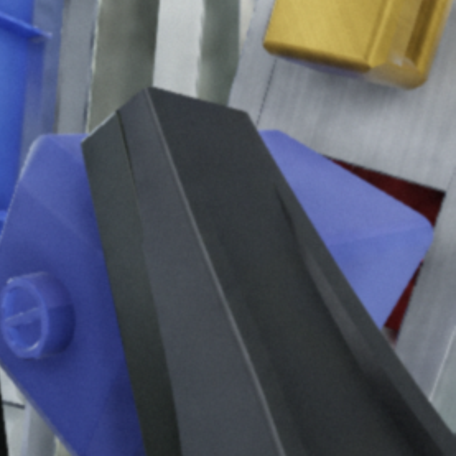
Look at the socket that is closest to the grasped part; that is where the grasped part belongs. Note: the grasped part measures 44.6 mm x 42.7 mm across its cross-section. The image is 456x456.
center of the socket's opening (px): (310, 259)
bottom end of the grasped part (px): (302, 258)
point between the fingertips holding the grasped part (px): (25, 238)
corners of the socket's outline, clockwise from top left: (254, 135), (446, 192), (375, 402), (201, 313)
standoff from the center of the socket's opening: 10.2 mm
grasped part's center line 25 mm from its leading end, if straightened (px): (244, 262)
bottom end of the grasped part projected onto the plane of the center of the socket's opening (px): (322, 256)
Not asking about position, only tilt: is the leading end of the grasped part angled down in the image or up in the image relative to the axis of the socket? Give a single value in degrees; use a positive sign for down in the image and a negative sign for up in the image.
-4
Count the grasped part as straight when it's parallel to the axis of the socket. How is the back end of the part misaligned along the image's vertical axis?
Tilted down
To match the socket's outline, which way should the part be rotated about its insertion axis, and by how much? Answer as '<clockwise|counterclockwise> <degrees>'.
counterclockwise 13
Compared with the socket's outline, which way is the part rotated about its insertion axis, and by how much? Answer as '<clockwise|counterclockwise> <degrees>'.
clockwise 13
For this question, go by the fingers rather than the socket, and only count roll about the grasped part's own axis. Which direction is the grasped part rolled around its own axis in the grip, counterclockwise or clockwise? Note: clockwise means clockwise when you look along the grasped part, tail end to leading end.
counterclockwise
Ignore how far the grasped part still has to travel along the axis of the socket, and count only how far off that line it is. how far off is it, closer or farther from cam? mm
closer, 2.8 mm
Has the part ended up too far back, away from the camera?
No
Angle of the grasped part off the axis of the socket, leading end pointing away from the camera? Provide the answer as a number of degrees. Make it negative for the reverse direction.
-7
